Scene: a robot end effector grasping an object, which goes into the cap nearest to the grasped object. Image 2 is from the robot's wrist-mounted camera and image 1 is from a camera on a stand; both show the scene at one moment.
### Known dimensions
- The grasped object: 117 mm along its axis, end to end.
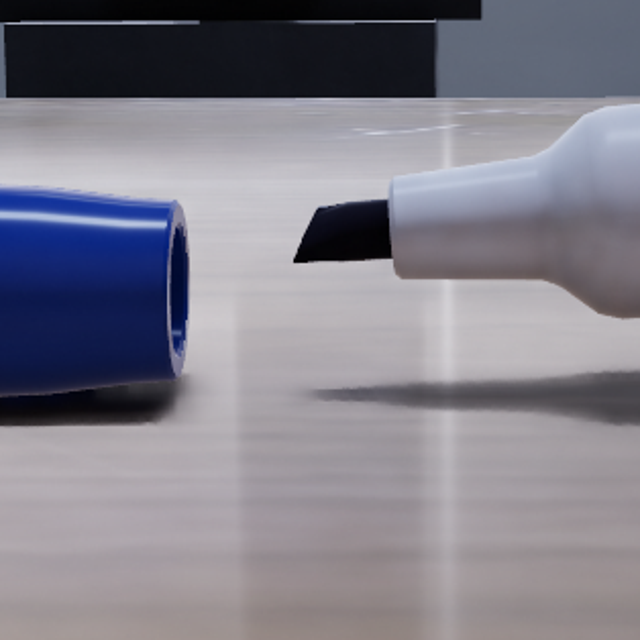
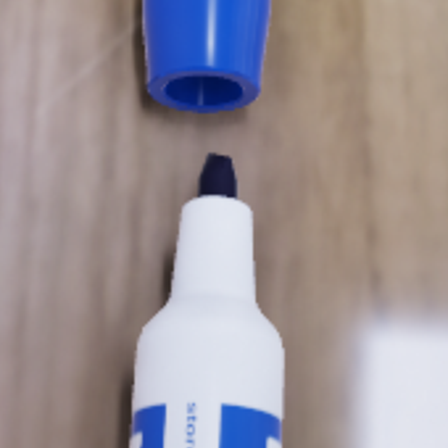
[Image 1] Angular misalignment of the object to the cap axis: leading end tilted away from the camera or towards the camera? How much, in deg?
2° away

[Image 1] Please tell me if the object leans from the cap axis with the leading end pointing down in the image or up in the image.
down

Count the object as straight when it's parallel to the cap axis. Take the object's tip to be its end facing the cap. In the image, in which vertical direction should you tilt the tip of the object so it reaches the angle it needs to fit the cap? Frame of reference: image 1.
Up

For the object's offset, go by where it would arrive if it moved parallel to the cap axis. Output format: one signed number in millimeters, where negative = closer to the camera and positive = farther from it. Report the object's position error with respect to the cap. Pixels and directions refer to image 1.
1.1

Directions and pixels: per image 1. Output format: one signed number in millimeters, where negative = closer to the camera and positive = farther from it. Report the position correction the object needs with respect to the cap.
-1.1
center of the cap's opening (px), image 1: [178, 290]
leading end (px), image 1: [292, 245]
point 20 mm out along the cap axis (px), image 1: [415, 289]
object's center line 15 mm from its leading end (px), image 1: [468, 232]
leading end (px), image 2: [215, 149]
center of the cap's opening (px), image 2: [203, 92]
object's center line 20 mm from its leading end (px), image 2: [208, 294]
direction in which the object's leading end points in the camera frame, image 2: [0.03, -0.96, 0.29]
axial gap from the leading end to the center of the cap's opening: 9.5 mm
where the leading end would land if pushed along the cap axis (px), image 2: [217, 82]
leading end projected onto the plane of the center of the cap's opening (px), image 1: [180, 245]

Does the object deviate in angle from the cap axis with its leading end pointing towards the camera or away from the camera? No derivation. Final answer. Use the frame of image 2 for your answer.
away

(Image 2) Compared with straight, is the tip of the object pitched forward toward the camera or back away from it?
The tip is pitched back away from the camera.
